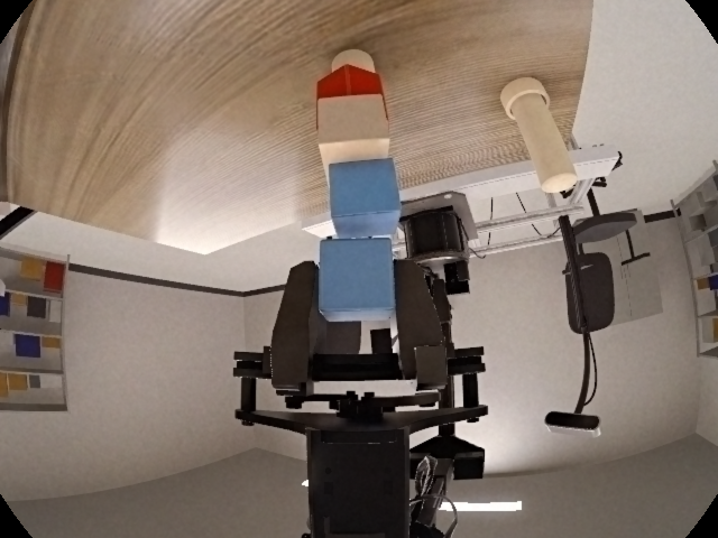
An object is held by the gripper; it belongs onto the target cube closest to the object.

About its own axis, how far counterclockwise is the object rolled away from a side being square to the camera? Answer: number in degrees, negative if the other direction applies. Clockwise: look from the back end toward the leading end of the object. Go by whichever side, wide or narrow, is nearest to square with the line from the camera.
+0.7
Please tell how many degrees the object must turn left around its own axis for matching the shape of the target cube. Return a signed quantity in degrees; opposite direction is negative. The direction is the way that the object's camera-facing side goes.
+1.7
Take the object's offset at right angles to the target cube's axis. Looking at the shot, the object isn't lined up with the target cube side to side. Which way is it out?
Left
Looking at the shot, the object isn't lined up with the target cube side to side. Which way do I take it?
Right
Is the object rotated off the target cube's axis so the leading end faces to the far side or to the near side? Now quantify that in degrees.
5.1° to the far side
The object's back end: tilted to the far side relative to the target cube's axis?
No
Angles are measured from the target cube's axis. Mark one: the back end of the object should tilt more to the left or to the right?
right
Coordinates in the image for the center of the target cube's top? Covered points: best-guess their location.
(366, 226)
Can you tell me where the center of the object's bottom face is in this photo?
(355, 251)
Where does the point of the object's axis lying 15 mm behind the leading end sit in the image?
(356, 283)
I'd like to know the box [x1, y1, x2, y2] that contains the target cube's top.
[329, 210, 402, 239]
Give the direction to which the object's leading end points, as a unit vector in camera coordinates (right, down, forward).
[-0.02, -0.95, 0.30]
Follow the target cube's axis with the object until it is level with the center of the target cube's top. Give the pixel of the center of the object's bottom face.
(354, 227)
